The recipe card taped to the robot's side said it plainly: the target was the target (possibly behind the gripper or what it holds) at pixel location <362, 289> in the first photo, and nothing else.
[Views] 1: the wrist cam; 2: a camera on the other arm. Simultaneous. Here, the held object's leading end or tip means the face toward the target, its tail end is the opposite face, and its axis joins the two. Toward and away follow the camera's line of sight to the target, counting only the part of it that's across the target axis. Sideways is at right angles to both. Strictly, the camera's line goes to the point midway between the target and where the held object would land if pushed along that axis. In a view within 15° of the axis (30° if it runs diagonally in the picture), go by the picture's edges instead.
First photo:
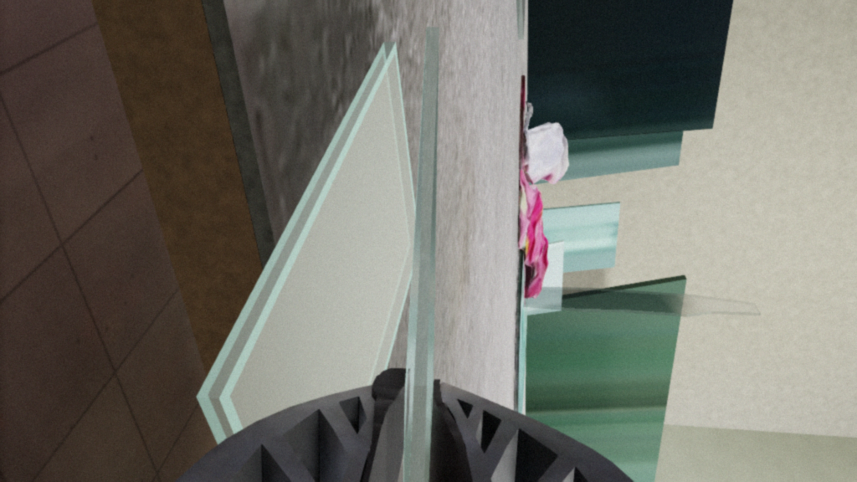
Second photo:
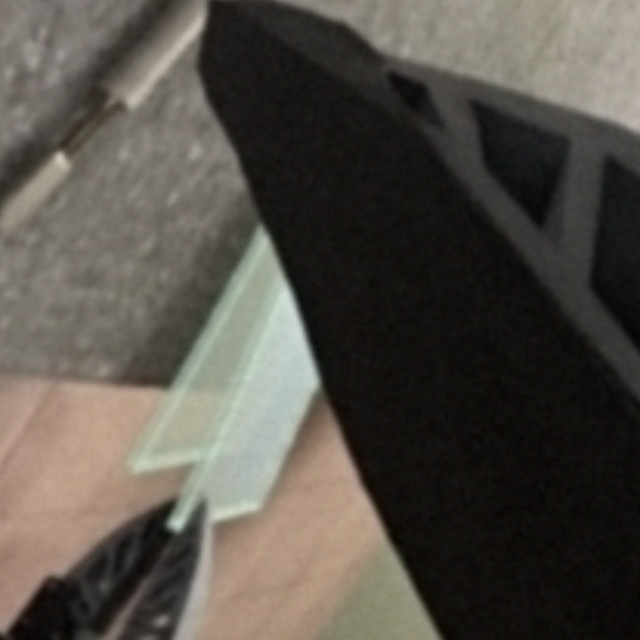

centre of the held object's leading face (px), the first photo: [415, 289]
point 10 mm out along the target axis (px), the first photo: [396, 290]
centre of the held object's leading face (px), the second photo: [284, 356]
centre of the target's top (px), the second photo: [272, 318]
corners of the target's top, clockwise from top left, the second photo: [307, 153], [397, 166], [238, 455], [130, 473]
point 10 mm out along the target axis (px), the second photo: [289, 329]
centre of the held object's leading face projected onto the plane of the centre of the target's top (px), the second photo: [253, 335]
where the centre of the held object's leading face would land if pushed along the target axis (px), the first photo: [351, 287]
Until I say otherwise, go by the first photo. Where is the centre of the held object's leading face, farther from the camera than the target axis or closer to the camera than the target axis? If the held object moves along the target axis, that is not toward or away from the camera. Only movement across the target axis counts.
closer
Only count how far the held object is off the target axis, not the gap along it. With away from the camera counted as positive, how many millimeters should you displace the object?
12 mm
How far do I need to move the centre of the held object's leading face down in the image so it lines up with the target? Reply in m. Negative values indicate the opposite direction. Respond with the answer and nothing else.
0.000
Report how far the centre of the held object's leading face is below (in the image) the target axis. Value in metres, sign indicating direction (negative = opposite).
0.000
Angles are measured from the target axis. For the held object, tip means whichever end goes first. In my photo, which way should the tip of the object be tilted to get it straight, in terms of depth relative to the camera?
Away from the camera
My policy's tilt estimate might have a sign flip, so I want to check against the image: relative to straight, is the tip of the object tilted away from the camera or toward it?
The tip is tilted toward the camera.
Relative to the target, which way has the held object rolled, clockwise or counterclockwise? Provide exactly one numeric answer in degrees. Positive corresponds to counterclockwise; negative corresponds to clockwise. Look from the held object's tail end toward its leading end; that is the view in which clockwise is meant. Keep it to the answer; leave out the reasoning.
-2.6
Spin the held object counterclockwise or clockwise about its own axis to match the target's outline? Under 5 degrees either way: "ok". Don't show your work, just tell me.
ok
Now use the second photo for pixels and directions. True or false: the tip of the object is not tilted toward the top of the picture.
True
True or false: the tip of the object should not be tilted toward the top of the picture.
False
